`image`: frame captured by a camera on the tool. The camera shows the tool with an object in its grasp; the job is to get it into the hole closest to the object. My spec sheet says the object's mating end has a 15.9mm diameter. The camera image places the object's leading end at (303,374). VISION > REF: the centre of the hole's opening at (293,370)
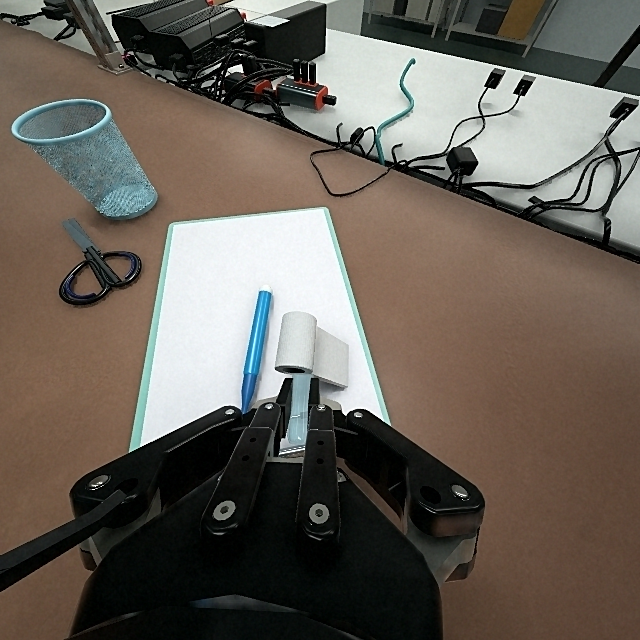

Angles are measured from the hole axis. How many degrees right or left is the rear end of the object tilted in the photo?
2° right.

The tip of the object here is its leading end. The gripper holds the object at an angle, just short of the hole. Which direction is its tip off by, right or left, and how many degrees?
Left, 2 degrees

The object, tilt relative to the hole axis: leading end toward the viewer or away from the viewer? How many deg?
toward, 8 degrees
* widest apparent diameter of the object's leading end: 21 px
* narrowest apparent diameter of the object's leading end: 2 px
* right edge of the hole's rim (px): (305,371)
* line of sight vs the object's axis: 85 degrees
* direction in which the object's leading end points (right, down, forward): [0.05, -0.95, 0.32]
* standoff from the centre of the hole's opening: 2 mm
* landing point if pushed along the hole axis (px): (303,371)
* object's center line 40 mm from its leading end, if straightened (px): (297,435)
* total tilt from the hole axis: 8 degrees
